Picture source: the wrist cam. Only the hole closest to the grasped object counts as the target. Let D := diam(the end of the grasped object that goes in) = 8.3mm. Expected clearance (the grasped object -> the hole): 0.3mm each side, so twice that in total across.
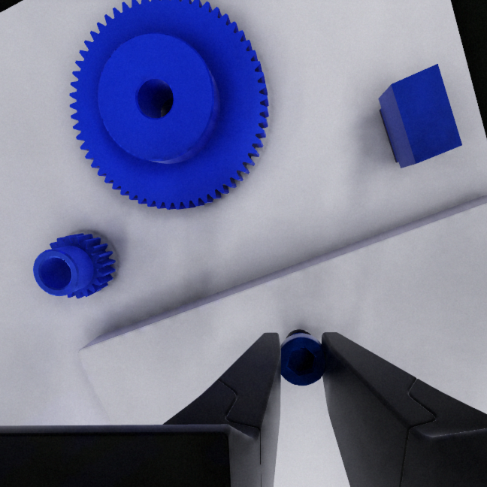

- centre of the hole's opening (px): x=299, y=343
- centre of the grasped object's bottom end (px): x=299, y=344
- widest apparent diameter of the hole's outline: 28 px
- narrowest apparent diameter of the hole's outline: 26 px
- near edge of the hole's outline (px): x=298, y=329
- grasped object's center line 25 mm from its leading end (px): x=302, y=359
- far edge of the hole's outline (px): x=300, y=356
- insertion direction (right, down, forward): [0.09, -0.22, 0.97]
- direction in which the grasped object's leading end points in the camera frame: [0.07, -0.01, 1.00]
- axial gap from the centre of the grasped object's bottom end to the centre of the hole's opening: 1.4 mm
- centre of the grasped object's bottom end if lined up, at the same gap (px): x=299, y=344
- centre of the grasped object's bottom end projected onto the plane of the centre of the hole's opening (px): x=299, y=342
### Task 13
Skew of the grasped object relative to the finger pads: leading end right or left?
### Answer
right
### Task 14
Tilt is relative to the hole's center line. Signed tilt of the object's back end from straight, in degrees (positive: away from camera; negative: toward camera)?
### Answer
-12°
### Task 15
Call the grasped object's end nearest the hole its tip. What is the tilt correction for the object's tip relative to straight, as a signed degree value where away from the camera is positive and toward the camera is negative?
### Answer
-12°
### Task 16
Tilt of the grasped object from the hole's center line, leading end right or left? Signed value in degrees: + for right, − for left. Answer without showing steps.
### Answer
-1
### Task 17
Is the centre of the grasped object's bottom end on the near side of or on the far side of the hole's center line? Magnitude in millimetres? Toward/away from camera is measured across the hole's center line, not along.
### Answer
near side, 0.1 mm
